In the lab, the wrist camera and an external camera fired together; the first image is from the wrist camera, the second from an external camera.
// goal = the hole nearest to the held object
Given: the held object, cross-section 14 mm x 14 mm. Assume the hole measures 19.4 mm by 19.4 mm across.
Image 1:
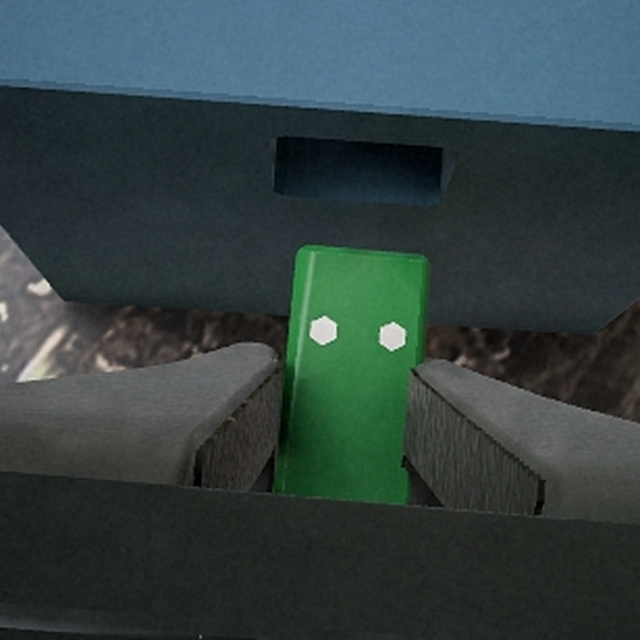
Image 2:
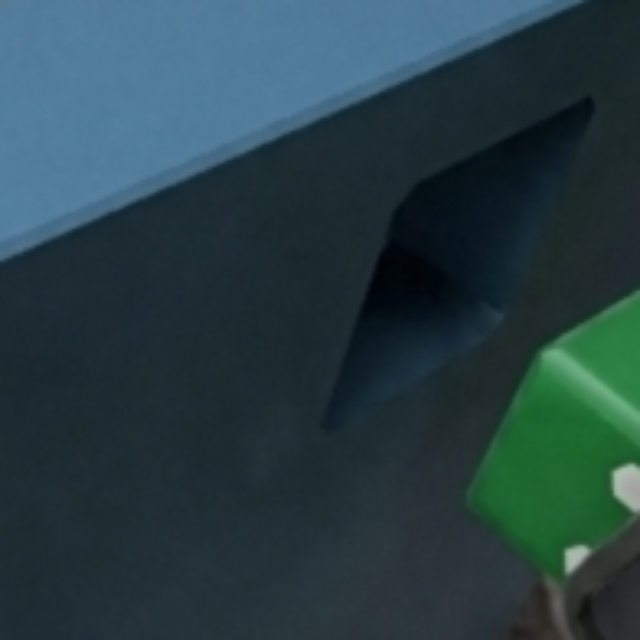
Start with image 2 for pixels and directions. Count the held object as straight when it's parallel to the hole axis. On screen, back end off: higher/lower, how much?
Lower, 2°

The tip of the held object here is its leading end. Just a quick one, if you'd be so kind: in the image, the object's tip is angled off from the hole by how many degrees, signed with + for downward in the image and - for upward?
-2°

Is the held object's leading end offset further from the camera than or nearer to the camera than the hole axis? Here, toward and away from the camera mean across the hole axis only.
Further

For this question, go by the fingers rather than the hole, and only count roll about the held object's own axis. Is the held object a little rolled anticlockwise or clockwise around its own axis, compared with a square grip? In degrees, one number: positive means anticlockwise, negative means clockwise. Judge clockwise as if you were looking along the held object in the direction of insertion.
0

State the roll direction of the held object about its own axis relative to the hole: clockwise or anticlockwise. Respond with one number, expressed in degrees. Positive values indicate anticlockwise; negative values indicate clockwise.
1
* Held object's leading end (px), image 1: (362, 262)
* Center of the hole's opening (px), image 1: (361, 173)
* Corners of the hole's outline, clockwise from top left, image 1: (270, 134), (462, 148), (439, 206), (273, 195)
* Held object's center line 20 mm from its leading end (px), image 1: (347, 448)
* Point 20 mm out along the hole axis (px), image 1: (351, 355)
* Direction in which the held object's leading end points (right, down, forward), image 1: [0.08, -0.97, 0.25]
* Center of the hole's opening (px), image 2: (455, 270)
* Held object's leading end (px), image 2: (562, 386)
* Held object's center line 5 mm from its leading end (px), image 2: (626, 436)
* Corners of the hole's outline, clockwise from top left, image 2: (401, 190), (603, 88), (498, 331), (314, 442)
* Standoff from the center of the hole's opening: 9.2 mm
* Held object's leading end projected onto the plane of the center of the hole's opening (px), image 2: (448, 303)
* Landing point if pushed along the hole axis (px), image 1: (366, 183)

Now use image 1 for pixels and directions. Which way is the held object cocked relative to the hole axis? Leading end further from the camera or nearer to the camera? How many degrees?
Nearer, 2 degrees

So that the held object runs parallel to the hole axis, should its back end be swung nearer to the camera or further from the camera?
Nearer
